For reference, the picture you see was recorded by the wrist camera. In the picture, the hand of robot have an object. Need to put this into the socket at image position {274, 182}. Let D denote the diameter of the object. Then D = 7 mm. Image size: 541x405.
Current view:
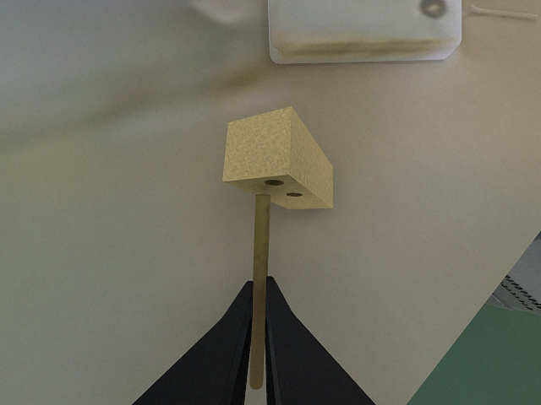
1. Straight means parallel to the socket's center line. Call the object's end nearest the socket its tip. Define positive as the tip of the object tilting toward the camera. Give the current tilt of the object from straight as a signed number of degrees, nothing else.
19

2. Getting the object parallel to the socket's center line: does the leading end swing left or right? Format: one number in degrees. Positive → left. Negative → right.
-1

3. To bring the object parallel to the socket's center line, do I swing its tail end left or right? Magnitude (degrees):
1 degree left

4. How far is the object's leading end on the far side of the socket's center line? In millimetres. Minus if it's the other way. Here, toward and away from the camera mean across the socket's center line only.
+9
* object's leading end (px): (263, 194)
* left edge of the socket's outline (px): (264, 182)
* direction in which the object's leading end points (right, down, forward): [0.04, -0.99, -0.14]
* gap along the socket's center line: 3 mm
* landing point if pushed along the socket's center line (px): (263, 187)
